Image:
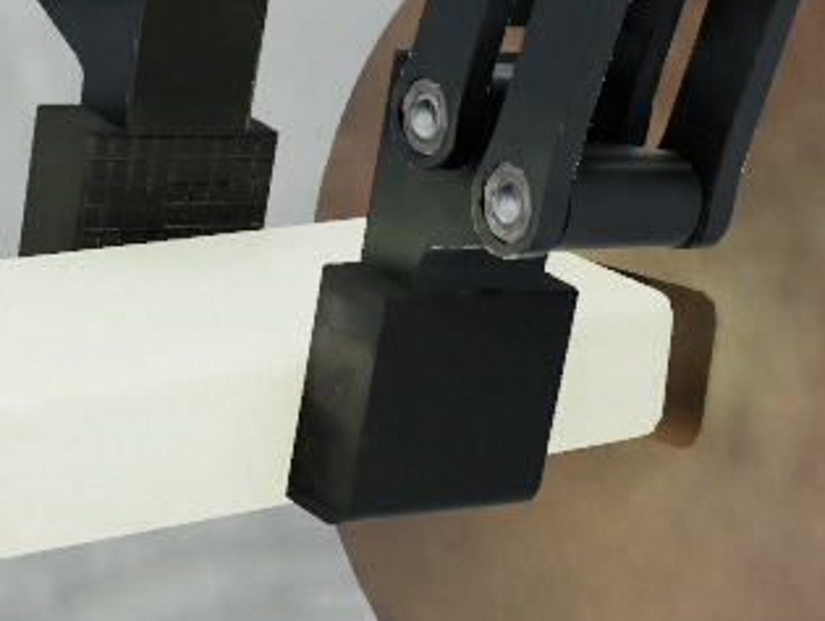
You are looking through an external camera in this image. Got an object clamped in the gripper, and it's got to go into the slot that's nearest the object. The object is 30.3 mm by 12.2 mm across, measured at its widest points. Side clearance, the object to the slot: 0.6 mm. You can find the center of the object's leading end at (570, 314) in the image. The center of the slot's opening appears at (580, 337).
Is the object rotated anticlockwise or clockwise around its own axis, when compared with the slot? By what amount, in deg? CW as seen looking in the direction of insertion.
clockwise, 5°
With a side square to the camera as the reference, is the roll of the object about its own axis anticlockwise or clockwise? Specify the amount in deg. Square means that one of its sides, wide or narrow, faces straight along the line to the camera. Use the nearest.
clockwise, 22°
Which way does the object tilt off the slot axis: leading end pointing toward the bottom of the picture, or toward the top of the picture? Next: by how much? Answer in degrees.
up, 7°
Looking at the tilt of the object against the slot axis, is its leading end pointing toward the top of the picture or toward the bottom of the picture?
up
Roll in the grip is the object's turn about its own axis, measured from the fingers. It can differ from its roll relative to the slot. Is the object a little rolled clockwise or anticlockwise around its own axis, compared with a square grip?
anticlockwise
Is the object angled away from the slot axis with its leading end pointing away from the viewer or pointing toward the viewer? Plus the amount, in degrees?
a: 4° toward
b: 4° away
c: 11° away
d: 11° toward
a
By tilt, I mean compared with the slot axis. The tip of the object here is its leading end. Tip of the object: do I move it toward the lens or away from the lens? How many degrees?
Away from the lens, 4°
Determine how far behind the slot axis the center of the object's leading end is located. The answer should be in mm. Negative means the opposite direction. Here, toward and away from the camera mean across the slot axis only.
-2.6
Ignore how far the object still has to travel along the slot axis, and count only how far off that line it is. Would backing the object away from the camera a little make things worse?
No
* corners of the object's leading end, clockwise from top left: (472, 203), (687, 295), (673, 432), (462, 332)
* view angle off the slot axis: 47°
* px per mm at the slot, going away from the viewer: 8.0
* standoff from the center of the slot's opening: 3.7 mm
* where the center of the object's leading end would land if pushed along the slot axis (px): (601, 315)
